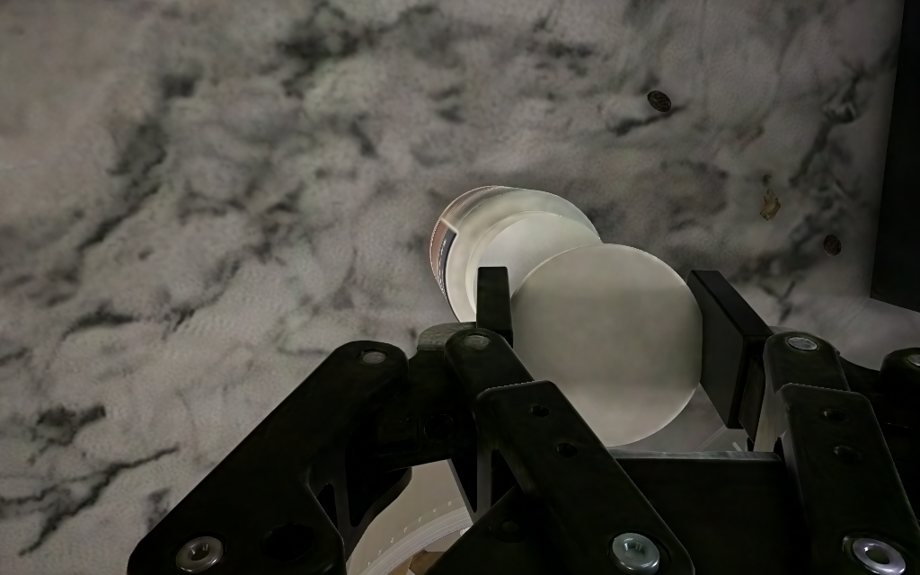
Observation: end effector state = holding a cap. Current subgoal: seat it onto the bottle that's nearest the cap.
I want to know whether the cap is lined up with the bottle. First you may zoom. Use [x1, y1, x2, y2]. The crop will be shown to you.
[360, 120, 710, 470]
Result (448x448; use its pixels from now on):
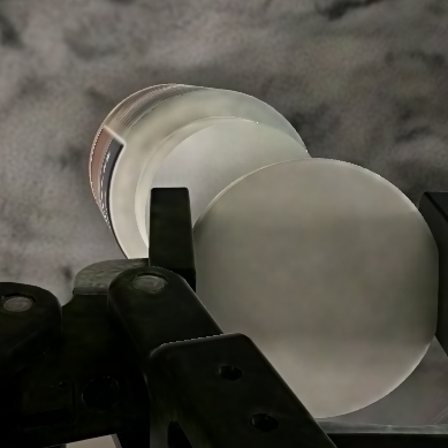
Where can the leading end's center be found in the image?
(302,283)
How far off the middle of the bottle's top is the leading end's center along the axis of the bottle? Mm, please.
27.8 mm
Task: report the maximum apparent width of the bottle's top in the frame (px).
188 px
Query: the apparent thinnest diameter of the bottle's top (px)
176 px
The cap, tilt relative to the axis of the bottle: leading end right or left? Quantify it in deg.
right, 7°
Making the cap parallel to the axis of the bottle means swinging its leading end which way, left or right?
left
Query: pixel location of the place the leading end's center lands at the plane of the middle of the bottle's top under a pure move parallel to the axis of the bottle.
(263,251)
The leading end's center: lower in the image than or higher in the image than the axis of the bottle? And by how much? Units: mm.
lower, 8.5 mm
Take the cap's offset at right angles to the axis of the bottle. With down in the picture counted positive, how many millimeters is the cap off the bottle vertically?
8.5 mm
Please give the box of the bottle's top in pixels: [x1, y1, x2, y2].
[144, 120, 327, 305]
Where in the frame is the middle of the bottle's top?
(237,214)
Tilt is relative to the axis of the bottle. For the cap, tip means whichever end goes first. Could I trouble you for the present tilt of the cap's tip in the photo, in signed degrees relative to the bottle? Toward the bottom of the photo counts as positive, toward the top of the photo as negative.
+8°
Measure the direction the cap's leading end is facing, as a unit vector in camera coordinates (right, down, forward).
[0.01, -0.03, 1.00]
